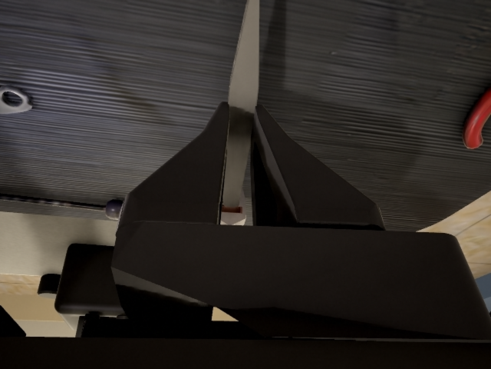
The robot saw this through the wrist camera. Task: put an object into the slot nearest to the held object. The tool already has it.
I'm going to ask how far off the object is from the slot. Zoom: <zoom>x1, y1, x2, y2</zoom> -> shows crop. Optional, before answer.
<zoom>190, 140, 290, 240</zoom>
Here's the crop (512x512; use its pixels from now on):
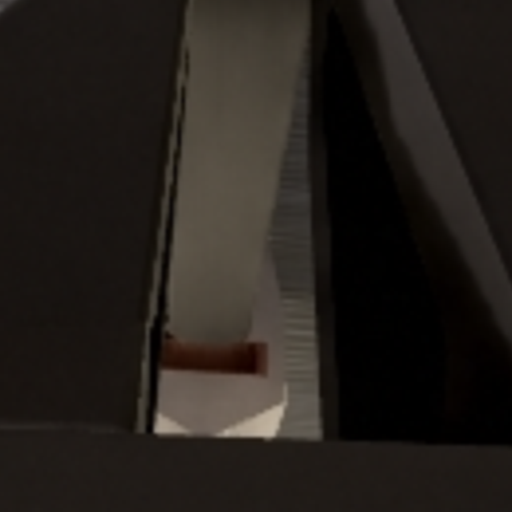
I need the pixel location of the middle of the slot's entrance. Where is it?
[205, 355]
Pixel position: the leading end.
[207, 336]
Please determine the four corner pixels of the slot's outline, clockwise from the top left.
[153, 337], [257, 344], [257, 373], [152, 366]
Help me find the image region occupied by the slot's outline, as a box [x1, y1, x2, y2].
[152, 337, 257, 373]
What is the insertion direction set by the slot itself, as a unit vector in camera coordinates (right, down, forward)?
[-0.15, 0.50, 0.85]
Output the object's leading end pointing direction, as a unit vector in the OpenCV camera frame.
[-0.09, 0.63, 0.77]
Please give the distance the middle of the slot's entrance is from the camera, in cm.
19.3 cm
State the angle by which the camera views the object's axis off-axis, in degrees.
36°
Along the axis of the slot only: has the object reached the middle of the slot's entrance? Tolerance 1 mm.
yes
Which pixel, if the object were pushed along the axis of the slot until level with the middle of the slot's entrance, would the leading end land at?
[206, 339]
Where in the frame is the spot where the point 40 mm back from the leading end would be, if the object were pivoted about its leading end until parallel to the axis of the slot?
[269, 108]
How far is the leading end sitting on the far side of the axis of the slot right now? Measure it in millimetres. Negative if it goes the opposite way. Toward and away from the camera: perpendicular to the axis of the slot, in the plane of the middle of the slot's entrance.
+1.7
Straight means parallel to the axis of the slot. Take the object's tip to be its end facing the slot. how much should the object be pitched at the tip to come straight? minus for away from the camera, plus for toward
-8°
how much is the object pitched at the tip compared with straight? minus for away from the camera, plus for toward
+8°
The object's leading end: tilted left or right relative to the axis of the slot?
right
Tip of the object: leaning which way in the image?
Right
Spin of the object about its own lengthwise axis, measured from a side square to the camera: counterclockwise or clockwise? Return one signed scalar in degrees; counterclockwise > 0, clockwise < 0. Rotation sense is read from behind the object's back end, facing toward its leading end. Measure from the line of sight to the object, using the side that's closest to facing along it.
+4
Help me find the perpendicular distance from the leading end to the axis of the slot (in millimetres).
1.7 mm
